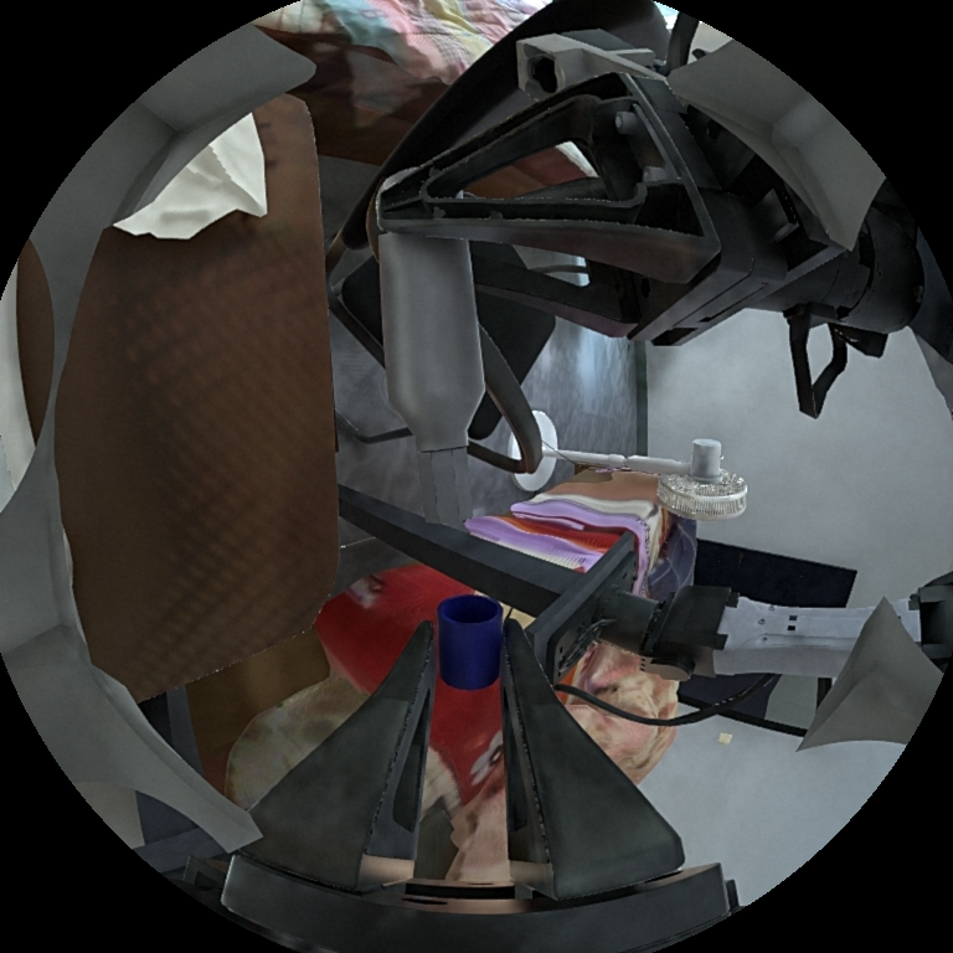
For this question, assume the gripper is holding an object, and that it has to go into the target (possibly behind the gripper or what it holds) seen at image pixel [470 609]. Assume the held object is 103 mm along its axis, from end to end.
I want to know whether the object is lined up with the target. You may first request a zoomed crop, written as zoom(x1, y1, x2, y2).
zoom(290, 340, 640, 690)
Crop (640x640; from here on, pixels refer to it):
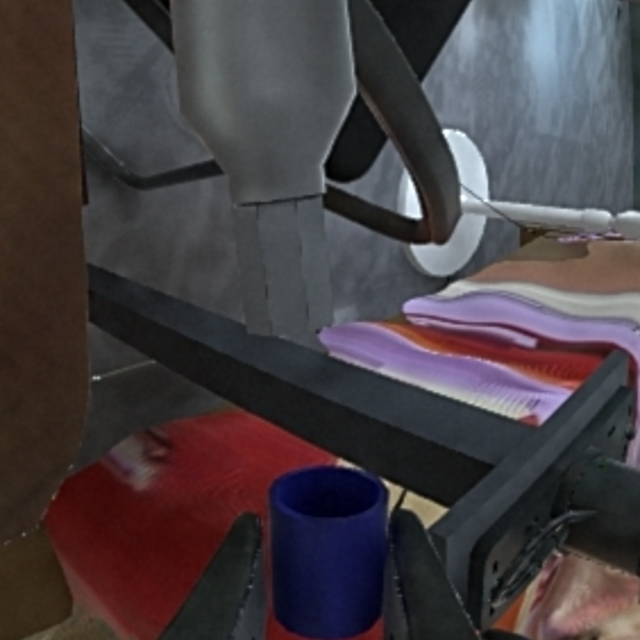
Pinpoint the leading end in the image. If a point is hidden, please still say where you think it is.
[290, 324]
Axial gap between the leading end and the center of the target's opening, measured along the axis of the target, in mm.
23.5 mm
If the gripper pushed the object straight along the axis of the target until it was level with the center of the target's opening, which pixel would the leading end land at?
[291, 466]
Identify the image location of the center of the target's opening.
[329, 492]
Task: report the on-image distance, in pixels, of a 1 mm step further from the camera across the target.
3.2
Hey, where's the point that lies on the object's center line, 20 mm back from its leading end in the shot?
[275, 189]
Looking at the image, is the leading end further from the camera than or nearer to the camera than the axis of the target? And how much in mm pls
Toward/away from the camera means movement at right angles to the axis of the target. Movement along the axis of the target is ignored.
8.4 mm further
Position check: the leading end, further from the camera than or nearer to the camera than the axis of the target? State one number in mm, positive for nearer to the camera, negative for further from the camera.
-8.4
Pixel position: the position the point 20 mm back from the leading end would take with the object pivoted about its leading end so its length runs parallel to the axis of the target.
[292, 188]
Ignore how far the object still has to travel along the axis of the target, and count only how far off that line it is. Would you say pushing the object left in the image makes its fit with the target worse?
Yes
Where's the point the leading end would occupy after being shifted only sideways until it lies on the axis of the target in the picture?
[331, 339]
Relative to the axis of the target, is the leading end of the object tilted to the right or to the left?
right
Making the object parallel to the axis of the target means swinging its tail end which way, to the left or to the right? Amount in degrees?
7.0° right
